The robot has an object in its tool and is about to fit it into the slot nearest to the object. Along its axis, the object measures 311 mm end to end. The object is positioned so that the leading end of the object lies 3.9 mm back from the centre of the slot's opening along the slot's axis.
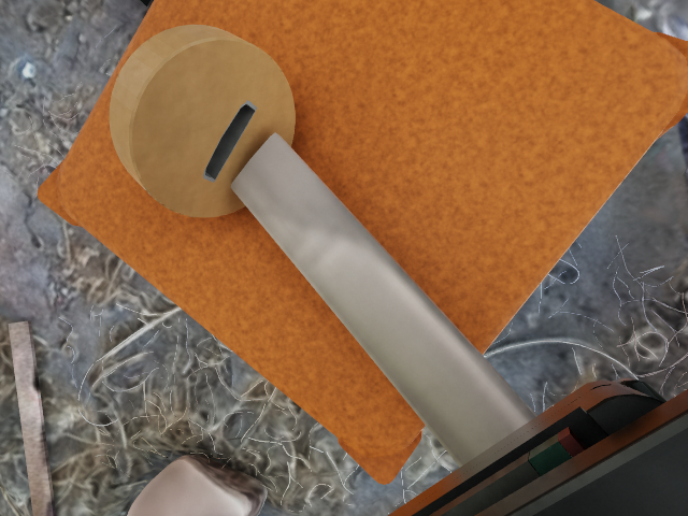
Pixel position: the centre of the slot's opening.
[228, 141]

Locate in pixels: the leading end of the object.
[253, 161]

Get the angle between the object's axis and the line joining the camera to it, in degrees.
56 deg

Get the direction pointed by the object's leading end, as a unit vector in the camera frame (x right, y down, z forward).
[-0.64, -0.74, 0.21]

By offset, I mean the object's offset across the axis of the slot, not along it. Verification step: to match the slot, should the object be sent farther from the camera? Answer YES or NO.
NO

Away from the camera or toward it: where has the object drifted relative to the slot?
Away from it

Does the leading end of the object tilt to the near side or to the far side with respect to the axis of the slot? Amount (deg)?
Near side, 10 deg

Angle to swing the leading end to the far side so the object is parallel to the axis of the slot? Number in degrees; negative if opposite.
10

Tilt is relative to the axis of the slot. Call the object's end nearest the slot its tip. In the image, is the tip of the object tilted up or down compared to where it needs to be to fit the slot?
up

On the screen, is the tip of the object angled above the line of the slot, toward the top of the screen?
Yes

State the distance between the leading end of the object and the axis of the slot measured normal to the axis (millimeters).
11.3 mm
